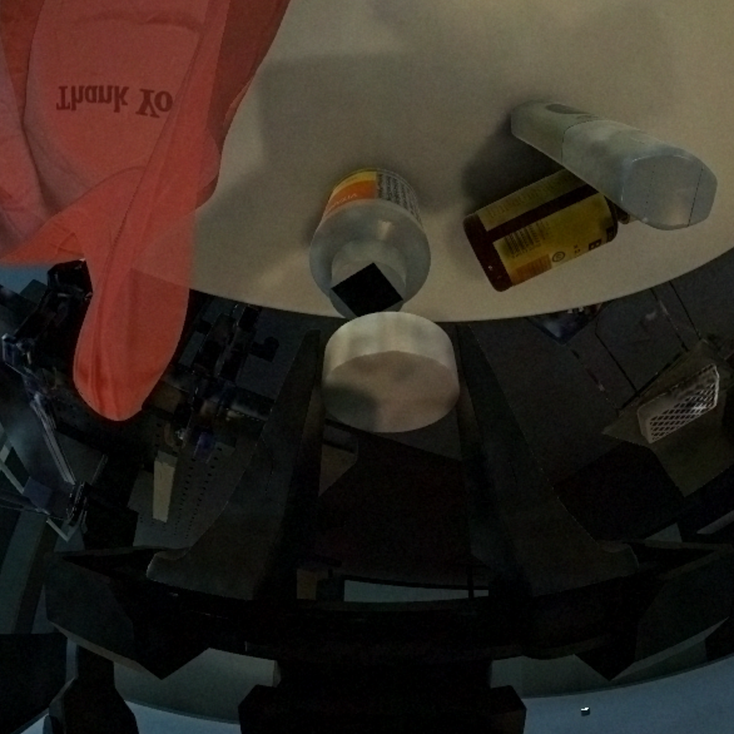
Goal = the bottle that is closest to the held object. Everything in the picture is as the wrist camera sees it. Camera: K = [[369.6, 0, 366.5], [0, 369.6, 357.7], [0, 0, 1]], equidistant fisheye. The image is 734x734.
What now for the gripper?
Tilt the held object's tail end 5° to the near side, pivoting on its leading end. Shift the held object 8.3 mm left and 4.7 mm to the far side. Then push it straight on.
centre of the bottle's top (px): (367, 293)
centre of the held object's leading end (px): (389, 360)
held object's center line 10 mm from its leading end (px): (390, 386)
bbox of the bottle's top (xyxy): [328, 260, 405, 323]
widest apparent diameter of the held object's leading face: 129 px
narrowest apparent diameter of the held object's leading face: 85 px
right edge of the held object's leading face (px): (452, 360)
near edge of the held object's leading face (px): (392, 311)
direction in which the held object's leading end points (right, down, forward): [0.02, -0.75, 0.66]
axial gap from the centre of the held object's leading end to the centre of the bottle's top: 42.5 mm
